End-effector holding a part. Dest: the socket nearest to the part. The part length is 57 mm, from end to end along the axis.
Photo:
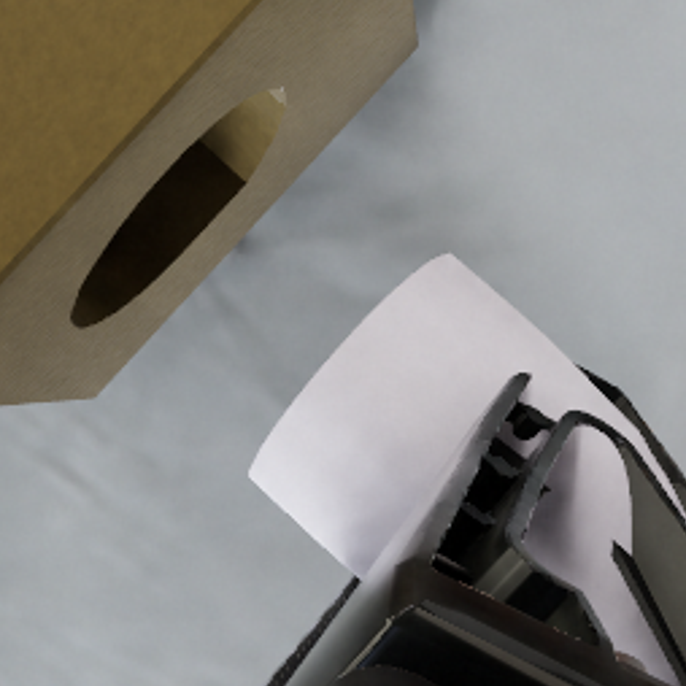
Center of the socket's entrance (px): (180, 211)
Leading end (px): (351, 367)
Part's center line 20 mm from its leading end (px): (477, 483)
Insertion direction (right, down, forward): [-0.74, -0.68, 0.00]
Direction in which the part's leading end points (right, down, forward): [-0.74, -0.67, 0.08]
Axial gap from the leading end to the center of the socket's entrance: 28 mm
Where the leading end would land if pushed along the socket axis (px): (176, 206)
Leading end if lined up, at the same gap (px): (352, 369)

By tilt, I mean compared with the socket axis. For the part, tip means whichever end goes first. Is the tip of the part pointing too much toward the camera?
No

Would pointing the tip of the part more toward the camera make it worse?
No

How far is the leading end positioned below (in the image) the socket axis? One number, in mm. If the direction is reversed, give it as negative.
0

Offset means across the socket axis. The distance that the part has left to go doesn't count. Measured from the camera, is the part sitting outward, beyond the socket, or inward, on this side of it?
Inward
